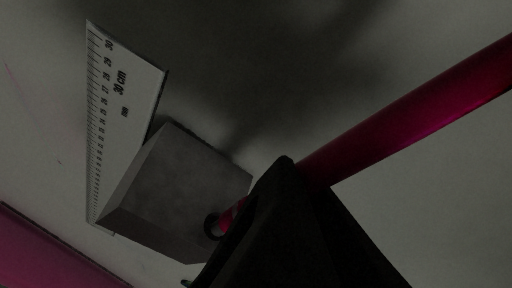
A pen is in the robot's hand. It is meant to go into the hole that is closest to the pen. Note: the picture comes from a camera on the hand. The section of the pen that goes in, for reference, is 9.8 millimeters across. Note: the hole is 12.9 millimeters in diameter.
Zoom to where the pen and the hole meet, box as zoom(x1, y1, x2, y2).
zoom(170, 170, 270, 270)
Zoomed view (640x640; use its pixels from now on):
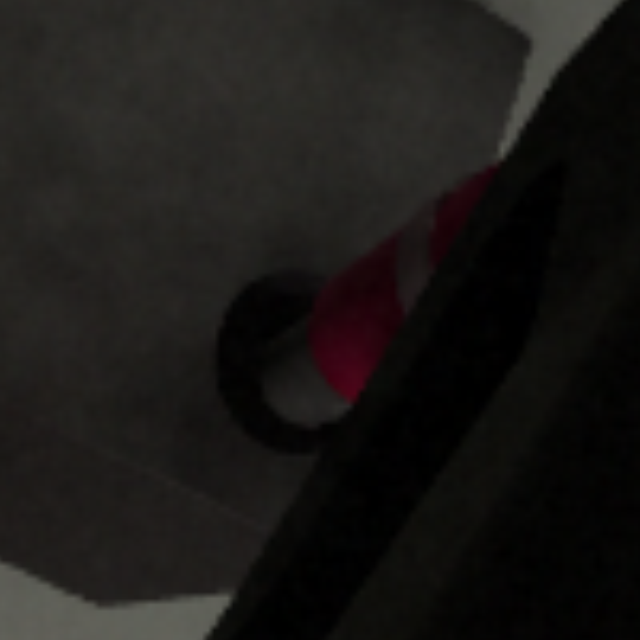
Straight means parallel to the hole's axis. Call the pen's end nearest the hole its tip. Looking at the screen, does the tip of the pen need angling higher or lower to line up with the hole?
Higher
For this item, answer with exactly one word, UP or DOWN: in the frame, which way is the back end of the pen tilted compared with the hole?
UP
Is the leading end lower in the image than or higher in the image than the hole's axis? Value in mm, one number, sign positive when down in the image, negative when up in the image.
1
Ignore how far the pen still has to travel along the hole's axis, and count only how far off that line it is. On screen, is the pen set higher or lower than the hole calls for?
lower
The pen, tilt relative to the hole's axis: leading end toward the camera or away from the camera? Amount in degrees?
away, 8°
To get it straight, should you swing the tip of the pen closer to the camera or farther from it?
closer
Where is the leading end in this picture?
(304,376)
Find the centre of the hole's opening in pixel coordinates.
(296,360)
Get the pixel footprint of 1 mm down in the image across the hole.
14.4
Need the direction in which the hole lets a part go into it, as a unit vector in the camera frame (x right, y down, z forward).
[-0.59, 0.33, 0.74]
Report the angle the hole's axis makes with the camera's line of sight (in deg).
30°
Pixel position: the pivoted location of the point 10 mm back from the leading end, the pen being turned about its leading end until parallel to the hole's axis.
(379,356)
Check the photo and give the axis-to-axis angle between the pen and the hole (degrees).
10°
